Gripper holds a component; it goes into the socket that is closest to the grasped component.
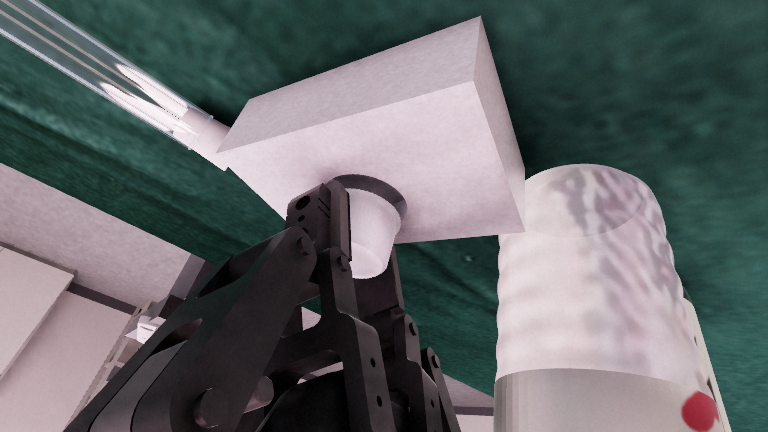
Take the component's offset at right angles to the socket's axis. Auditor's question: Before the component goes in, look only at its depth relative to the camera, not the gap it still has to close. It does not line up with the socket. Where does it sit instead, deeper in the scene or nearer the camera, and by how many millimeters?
Deeper in the scene, 6 mm
